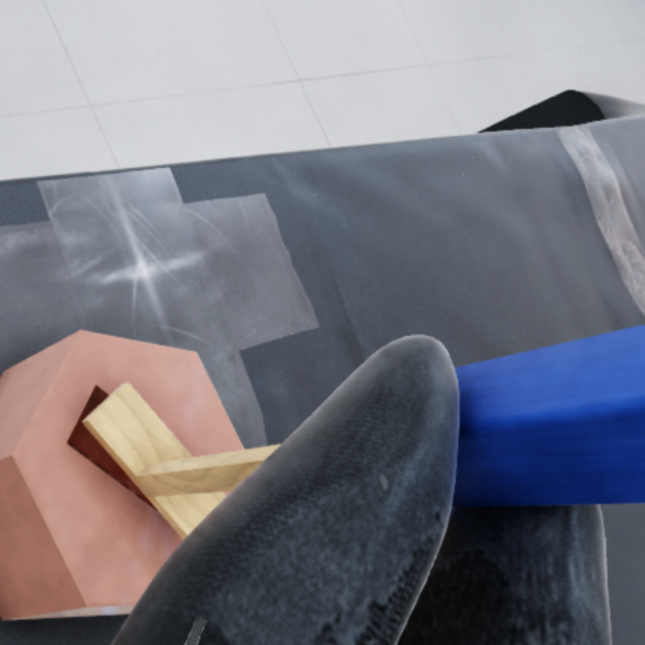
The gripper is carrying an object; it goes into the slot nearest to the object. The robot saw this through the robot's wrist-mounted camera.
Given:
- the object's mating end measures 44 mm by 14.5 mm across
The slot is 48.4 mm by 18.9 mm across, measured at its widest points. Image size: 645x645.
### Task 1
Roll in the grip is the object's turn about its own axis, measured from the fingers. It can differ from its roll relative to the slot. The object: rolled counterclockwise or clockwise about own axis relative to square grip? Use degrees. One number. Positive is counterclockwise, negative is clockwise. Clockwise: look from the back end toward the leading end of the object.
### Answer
-8
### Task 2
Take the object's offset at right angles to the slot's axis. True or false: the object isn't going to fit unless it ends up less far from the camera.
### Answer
False
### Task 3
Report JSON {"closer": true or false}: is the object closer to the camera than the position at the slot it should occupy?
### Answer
{"closer": true}
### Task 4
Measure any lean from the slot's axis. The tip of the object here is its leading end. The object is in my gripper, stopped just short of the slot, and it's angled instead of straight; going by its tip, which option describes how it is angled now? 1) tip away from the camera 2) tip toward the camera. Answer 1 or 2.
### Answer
1
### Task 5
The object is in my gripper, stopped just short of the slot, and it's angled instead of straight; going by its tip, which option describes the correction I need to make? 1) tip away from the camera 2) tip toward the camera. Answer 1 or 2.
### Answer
2
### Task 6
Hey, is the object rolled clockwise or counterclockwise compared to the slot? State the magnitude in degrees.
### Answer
Clockwise, 15°
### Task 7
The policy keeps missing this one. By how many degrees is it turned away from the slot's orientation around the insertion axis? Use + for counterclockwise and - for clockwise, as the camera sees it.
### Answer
-15°
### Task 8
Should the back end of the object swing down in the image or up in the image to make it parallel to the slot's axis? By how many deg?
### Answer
Up, 3°
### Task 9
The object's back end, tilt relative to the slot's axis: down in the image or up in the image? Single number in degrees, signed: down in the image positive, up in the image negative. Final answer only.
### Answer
3
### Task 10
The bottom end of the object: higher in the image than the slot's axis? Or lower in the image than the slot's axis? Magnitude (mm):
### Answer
Lower, 1 mm
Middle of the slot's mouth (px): (149, 465)
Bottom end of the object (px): (157, 467)
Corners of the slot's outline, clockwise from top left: (95, 384), (222, 485), (201, 544), (66, 443)
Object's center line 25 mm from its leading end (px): (197, 461)
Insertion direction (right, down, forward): [-0.66, 0.32, 0.68]
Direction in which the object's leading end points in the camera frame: [-0.43, 0.22, 0.88]
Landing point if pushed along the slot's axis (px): (136, 474)
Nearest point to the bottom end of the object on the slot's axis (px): (170, 458)
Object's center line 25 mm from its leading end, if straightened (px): (222, 447)
